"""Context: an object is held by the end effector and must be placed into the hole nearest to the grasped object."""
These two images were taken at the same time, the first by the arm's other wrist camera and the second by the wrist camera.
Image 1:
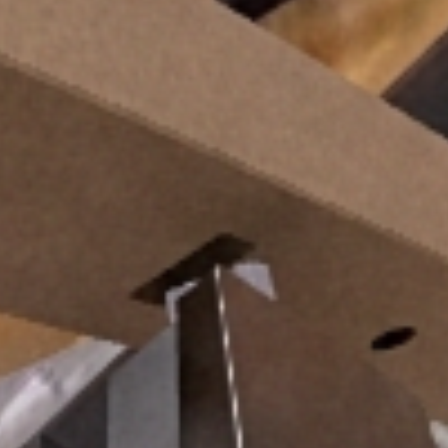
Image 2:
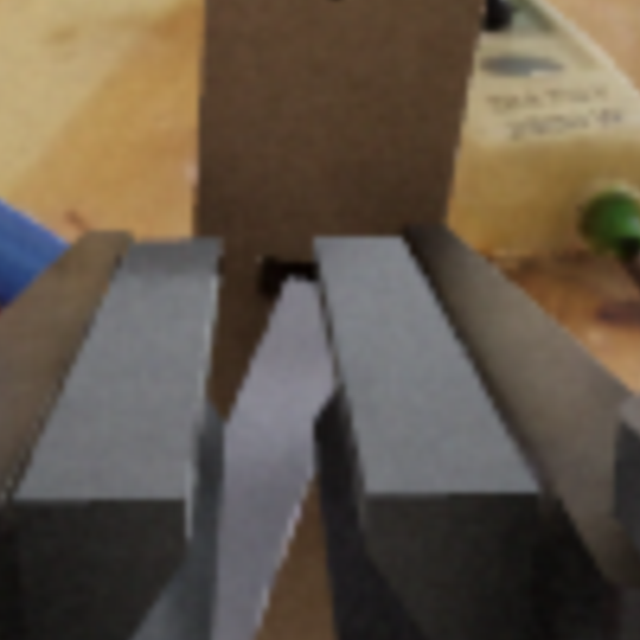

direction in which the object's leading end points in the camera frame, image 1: [-0.20, -0.95, 0.25]
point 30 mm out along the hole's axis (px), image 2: (290, 503)
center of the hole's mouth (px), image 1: (192, 271)
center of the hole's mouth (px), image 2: (312, 283)
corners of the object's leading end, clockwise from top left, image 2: (287, 275), (372, 296), (370, 315), (286, 295)
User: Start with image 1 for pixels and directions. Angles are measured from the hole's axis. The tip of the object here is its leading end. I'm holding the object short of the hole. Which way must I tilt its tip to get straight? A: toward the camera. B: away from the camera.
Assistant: B
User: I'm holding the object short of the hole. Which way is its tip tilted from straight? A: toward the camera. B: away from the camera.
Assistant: A
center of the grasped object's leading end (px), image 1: (215, 277)
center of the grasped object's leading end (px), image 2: (329, 295)
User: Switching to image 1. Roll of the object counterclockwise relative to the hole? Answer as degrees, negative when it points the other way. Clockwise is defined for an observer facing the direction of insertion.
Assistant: +1
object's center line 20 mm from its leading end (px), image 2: (268, 453)
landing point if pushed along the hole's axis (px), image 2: (330, 286)
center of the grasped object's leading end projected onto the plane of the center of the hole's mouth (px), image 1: (210, 261)
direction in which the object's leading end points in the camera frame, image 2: [0.29, -0.80, 0.52]
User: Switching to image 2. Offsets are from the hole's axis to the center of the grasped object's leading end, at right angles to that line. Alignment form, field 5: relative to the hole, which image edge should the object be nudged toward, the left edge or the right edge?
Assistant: Left edge
